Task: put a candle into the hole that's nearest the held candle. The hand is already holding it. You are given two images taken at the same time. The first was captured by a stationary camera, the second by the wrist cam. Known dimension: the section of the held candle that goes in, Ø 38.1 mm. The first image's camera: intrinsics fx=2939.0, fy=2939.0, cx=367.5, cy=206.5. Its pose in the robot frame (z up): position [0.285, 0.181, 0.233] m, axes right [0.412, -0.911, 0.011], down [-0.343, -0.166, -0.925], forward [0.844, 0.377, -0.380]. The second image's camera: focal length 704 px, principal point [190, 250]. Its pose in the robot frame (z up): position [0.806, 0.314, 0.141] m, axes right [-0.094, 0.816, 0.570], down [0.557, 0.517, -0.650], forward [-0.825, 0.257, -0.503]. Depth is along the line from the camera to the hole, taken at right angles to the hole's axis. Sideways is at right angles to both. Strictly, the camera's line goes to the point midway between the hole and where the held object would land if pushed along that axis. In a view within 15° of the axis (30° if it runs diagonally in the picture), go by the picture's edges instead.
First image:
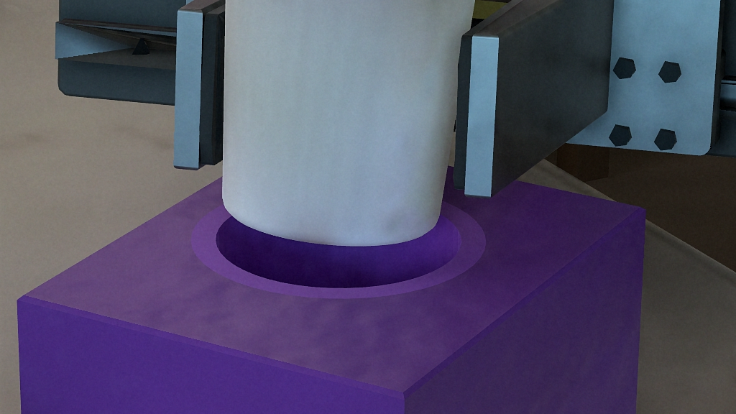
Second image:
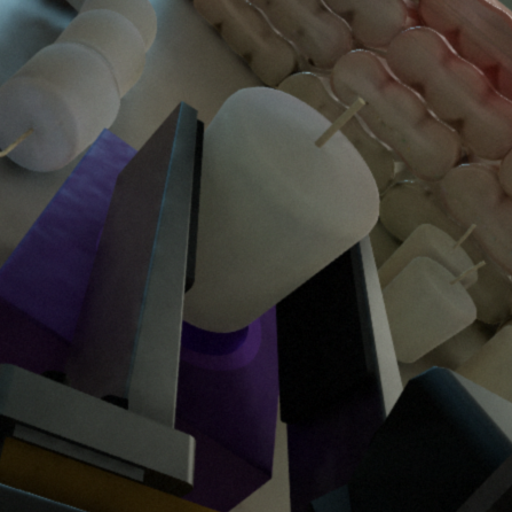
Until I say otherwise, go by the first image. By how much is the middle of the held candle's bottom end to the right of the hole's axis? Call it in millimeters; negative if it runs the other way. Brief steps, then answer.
Bottom at [329, 217], hole at [338, 238]
Gap along the axis ≈ 4.1 mm
Pushed straight in, it lands at [329, 241]
Its miss has a component of 8.9 px to the left
Scale that way ≈ 6.33 px/mm
Offset = 8.9 / 6.33 = 1.4 mm
Answer: -1.4

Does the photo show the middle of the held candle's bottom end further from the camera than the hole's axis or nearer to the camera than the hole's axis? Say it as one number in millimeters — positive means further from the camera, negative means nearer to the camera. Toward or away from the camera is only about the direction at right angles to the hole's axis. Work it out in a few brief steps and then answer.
The first image: bottom at [329, 217], hole at [338, 238]
The second image: bottom at [196, 273], hole at [182, 286]
Let g be the gap along the axis, d the offset away from the first image's camera, and s the offset to the right in the first image
s ≈ -1.4 mm
In the first image it looks 3.3 mm out along the axis: 0.92 g + 0.39 d = 3.3
In the second image it looks 4.5 mm out along the axis: 0.84 g - 0.39 d - 0.38 s = 4.5
Solving: g = 4.1 mm, d = -1.3 mm
Answer: -1.3

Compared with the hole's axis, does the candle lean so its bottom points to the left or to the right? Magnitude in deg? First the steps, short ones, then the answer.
Bottom at [329, 217]
30 mm back along its center line: [346, 31]
If it were straight, that would be at [330, 37]
The difference has a component of 15.8 px to the right
At about 6.49 px/mm, that's 15.8 / 6.49 = 2.4 mm
Its top leans asin(2.4 / 30) = 5° that way, so its bottom points to the left
Answer: Left, 5 degrees

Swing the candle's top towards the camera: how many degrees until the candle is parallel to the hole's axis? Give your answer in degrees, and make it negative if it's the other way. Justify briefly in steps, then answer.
Bottom at [329, 217]
30 mm back along its center line: [346, 31]
If it were straight, that would be at [330, 37]
The difference has a component of 7.1 px further from the camera
At about 2.12 px/mm, that's 7.1 / 2.12 = 3.3 mm
Its top leans asin(3.3 / 30) = 6° that way, so its bottom points nearer to the camera
Answer: 6
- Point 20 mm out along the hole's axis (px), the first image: [339, 120]
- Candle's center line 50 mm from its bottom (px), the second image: [336, 125]
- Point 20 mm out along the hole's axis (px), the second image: [234, 230]
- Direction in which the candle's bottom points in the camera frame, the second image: [-0.53, 0.58, 0.62]
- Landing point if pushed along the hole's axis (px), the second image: [186, 283]
